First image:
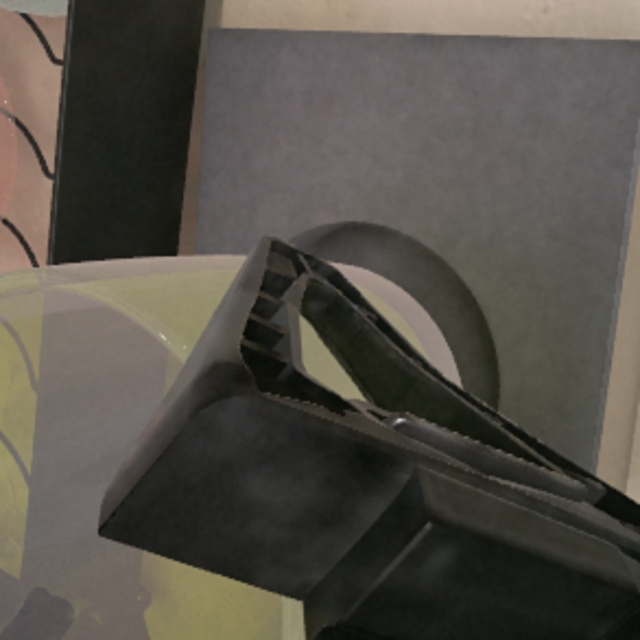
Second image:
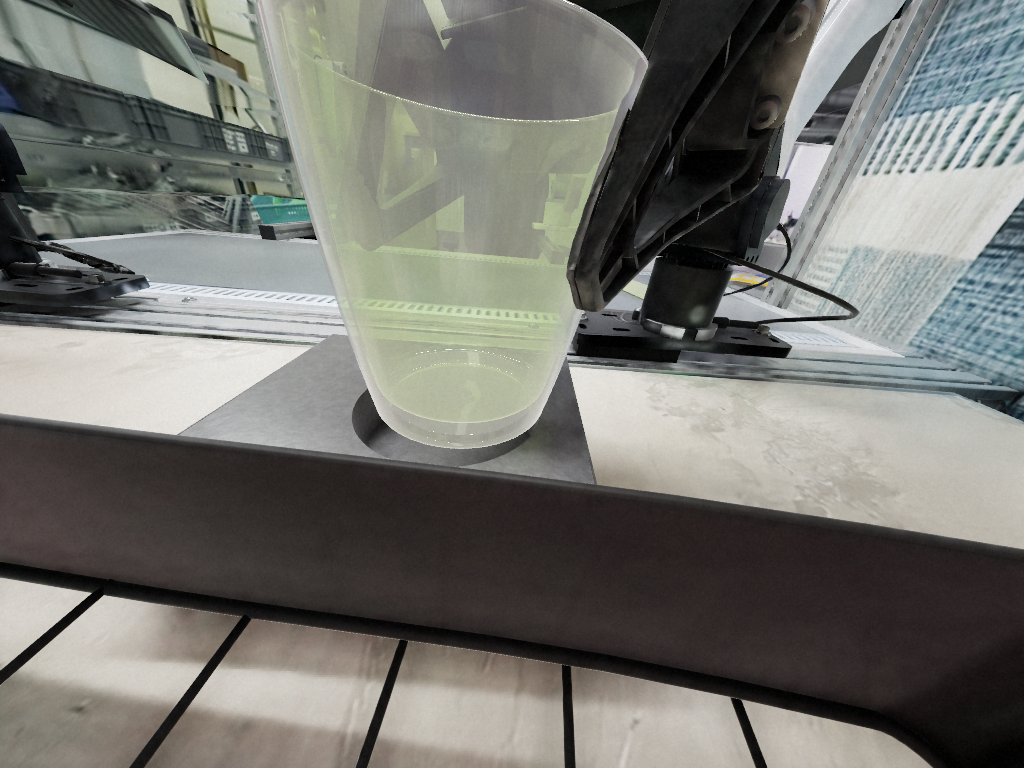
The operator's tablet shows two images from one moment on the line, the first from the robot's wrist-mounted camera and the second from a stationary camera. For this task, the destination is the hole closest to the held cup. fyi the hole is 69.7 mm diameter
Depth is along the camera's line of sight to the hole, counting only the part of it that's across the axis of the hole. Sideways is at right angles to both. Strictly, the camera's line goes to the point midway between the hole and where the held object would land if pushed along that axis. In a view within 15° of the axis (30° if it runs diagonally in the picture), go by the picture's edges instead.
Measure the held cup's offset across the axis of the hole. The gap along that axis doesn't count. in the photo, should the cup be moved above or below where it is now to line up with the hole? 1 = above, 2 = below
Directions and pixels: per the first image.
1

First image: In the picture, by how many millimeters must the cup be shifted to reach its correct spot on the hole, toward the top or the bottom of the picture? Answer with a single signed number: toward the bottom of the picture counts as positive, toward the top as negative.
-3 mm

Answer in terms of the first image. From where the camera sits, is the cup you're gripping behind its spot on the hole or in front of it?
Behind
